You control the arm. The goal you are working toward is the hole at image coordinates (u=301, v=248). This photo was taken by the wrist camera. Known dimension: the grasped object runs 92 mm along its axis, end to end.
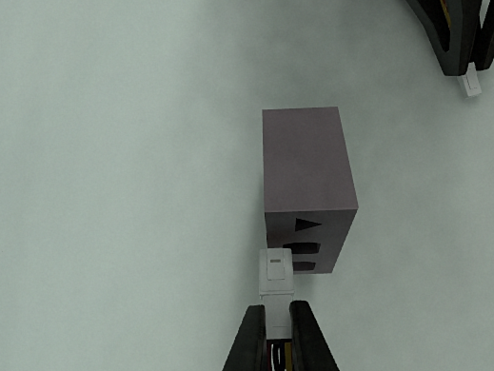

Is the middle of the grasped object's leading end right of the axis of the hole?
no
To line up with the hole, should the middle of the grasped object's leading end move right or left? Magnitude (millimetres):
right, 9 mm
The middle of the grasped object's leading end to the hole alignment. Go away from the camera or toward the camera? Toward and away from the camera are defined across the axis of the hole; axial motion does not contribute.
away
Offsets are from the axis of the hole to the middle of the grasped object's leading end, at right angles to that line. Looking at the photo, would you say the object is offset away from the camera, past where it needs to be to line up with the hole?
No
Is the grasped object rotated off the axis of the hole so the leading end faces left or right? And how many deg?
0 deg
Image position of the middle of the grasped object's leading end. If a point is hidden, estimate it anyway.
(274, 252)
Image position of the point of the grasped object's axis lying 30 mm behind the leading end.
(279, 355)
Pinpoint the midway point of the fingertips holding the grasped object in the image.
(278, 315)
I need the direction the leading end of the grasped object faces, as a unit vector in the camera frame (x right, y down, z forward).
[-0.03, -0.83, 0.56]
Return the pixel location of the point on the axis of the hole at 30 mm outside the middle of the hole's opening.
(309, 340)
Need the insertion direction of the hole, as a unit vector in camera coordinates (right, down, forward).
[-0.02, -0.82, 0.57]
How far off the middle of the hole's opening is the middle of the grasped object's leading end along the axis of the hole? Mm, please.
5 mm
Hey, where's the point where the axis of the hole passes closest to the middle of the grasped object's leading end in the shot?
(302, 261)
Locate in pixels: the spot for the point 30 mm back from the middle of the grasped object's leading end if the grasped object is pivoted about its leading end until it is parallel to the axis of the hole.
(278, 355)
